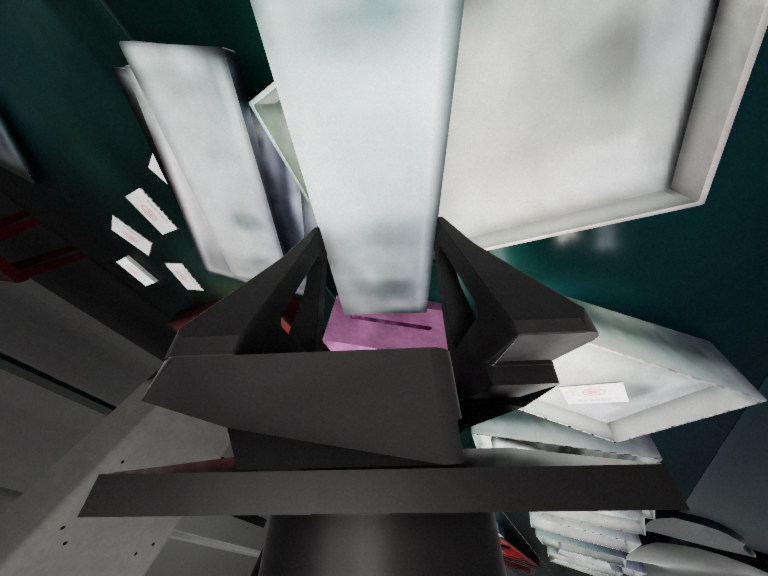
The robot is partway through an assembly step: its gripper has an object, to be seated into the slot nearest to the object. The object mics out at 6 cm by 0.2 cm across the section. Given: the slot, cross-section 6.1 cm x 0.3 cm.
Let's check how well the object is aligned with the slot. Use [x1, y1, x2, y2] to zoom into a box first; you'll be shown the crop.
[170, 0, 590, 420]
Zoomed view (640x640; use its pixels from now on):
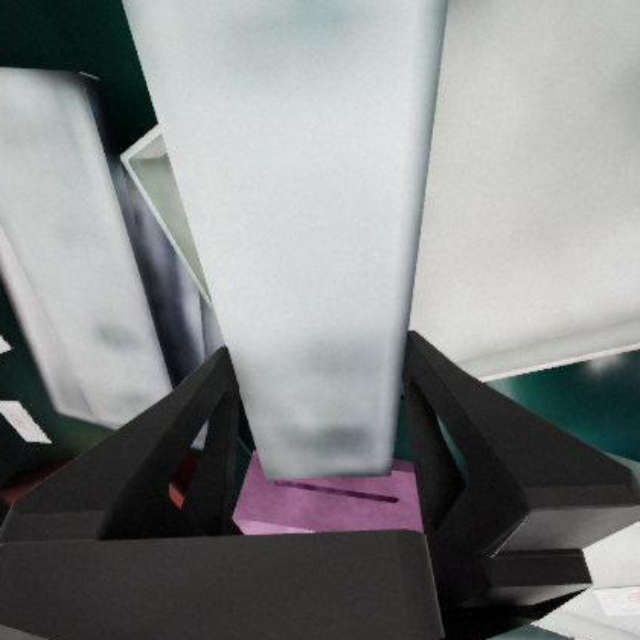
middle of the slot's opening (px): x=335, y=491
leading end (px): x=327, y=476
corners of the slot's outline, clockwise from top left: x=275, y=479, x=398, y=498, x=398, y=504, x=274, y=484
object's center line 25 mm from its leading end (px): x=324, y=440
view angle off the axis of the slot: 23 degrees
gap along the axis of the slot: 6.7 mm
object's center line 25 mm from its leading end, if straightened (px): x=326, y=450
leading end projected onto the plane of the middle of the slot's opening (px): x=328, y=482
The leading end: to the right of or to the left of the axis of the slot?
left
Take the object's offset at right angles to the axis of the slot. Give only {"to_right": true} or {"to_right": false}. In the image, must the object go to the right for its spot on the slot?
{"to_right": true}
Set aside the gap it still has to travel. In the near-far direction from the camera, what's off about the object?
It's too far from the camera.
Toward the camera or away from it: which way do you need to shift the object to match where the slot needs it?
Toward
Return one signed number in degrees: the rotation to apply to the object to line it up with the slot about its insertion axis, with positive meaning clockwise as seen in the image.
10
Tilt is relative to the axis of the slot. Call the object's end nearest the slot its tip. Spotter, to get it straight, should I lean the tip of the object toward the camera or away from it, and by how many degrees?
Away from the camera, 13°
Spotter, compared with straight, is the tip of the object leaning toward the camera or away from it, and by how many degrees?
Toward the camera, 13°
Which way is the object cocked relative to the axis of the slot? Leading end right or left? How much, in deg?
1 degree right
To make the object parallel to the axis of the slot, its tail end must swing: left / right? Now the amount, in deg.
1 degree right
